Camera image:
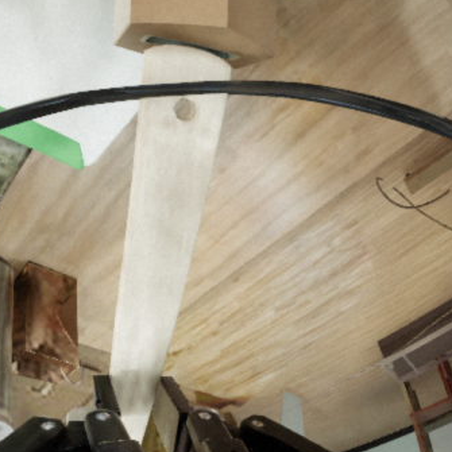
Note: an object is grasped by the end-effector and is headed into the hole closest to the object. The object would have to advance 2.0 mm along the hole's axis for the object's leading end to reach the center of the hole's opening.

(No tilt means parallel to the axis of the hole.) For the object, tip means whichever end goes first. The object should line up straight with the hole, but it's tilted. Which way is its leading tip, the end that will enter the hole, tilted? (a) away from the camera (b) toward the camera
b
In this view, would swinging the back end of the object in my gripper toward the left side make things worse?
Yes
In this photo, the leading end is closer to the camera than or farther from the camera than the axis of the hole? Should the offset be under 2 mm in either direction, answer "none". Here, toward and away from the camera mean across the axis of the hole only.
closer
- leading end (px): (190, 47)
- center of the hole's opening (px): (191, 47)
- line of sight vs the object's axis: 79°
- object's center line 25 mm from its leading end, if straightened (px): (186, 121)
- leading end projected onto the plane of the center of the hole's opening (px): (191, 42)
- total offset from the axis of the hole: 5.7 mm
